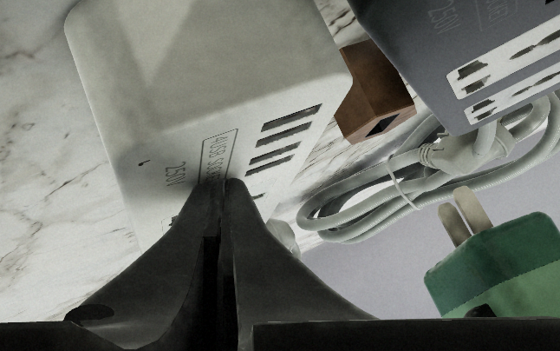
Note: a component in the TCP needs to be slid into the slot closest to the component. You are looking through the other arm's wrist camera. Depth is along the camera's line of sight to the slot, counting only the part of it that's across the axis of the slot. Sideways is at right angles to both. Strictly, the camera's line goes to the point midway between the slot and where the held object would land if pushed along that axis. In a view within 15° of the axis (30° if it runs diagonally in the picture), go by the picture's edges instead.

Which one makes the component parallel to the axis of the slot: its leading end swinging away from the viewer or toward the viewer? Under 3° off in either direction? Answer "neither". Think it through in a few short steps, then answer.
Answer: If it were straight, the component would be seen about 86° from end-on
It's seen about 78° from end-on
Its back end leans 86 - 78 = 8° toward the viewer, so its leading end points away from the viewer
Answer: Toward

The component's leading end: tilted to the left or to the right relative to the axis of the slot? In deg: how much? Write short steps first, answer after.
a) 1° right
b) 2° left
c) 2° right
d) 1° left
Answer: Leading end at (450, 196)
30 mm back along its center line: (502, 288)
If it were straight, that would be at (499, 289)
The difference has a component of 3.6 px to the right
At about 3.61 px/mm, that's 3.6 / 3.61 = 1.0 mm
Its back end leans asin(1.0 / 30) = 2° that way, so its leading end points to the left
Answer: b

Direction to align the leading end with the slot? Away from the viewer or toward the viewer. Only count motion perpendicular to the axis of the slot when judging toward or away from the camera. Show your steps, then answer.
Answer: Leading end at (450, 196), slot at (381, 125)
Gap along the axis ≈ 28.1 mm
Pushed straight in, it lands at (408, 116)
Its miss has a component of 3.1 px away from the viewer
Scale that way ≈ 0.67 px/mm
Offset = 3.1 / 0.67 = 4.6 mm
Answer: Toward

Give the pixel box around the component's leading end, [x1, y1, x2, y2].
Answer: [434, 183, 467, 207]

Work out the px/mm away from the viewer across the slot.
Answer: 0.7

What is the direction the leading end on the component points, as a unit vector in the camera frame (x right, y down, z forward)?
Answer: [-0.35, -0.84, 0.41]

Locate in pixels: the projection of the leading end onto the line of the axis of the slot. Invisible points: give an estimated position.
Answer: (422, 207)
